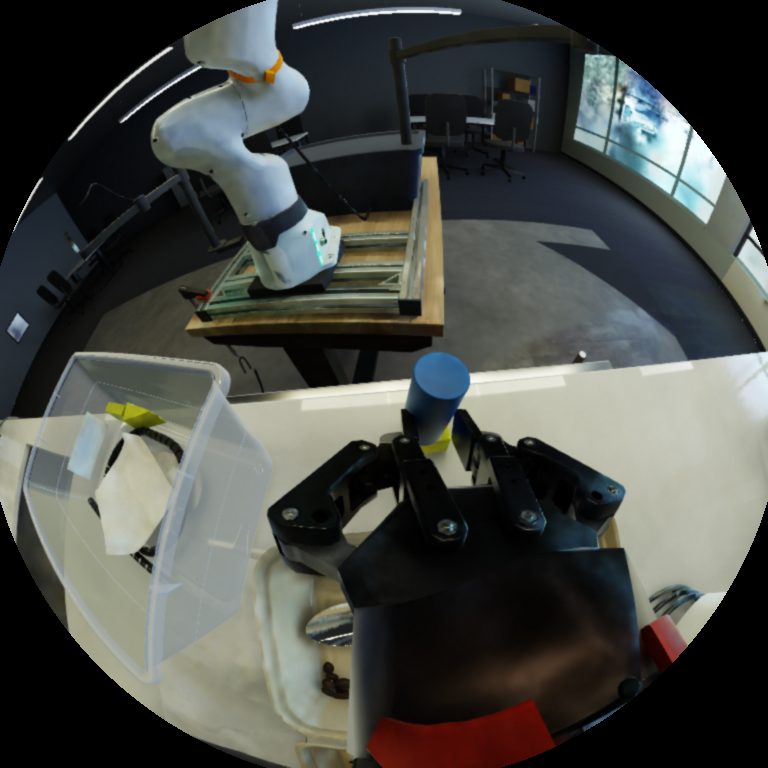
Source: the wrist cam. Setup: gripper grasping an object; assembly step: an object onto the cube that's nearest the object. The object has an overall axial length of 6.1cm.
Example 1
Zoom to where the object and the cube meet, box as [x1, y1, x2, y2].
[350, 340, 490, 480]
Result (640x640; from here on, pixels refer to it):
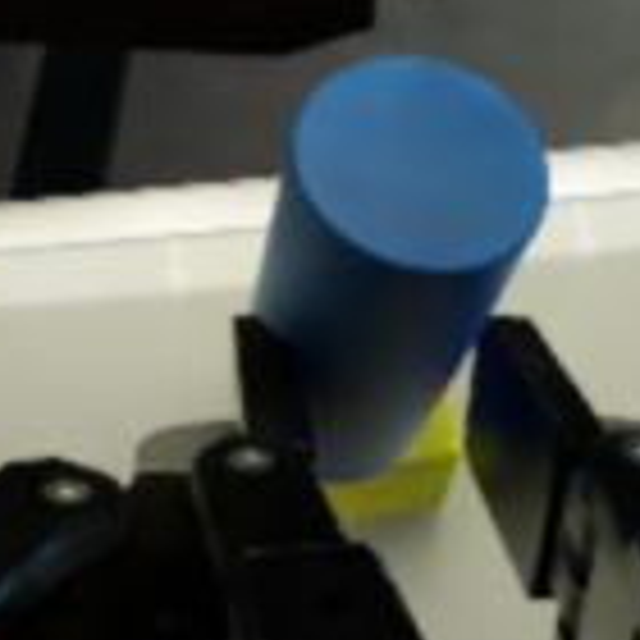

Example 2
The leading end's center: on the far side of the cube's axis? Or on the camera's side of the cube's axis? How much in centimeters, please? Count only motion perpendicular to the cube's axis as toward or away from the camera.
0.38 cm to the camera's side

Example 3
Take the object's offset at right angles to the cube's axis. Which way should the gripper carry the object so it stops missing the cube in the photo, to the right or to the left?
It should carry it to the right.

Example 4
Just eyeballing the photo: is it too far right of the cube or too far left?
It's too far left.

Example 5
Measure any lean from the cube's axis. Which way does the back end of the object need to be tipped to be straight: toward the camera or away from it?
The back end needs to be tipped toward the camera.

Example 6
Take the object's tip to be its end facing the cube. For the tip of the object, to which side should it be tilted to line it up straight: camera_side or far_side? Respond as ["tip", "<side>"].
["tip", "far_side"]

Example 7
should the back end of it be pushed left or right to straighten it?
left

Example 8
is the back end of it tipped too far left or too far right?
right

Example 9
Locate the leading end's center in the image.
(331, 392)

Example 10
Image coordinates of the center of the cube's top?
(358, 385)

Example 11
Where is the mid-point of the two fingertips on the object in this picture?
(375, 381)

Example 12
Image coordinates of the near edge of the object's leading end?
(326, 484)

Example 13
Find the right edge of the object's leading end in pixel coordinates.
(427, 404)

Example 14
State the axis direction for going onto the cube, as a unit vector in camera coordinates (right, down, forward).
[0.11, 0.51, 0.85]

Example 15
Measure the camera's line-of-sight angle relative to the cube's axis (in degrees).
22

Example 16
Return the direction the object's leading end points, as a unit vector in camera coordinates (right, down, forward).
[-0.06, 0.55, 0.83]

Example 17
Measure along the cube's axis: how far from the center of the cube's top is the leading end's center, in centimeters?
0.59 cm

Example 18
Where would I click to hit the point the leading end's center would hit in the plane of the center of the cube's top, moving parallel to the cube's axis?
(331, 406)

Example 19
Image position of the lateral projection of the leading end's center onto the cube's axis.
(360, 370)

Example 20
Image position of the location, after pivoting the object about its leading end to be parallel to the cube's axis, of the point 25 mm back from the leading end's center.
(333, 322)
